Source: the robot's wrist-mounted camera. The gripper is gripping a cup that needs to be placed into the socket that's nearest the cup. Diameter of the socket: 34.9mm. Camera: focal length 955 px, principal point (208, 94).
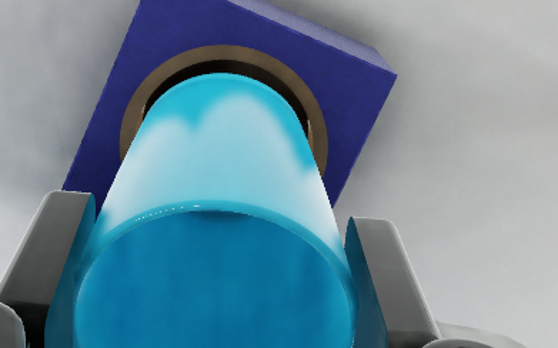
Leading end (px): (221, 146)
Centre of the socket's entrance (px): (223, 147)
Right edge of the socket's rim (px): (313, 148)
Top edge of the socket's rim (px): (223, 59)
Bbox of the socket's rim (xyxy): [134, 60, 312, 232]
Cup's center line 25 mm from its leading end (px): (218, 218)
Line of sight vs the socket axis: 15°
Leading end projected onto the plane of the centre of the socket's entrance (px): (222, 136)
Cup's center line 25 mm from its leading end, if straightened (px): (218, 186)
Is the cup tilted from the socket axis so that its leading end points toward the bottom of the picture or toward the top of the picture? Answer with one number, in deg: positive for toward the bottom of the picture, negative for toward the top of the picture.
-13
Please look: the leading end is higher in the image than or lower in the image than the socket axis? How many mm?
2.3 mm higher
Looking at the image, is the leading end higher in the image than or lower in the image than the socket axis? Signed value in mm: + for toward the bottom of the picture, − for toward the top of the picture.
-2.3
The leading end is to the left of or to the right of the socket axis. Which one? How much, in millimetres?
0.1 mm left
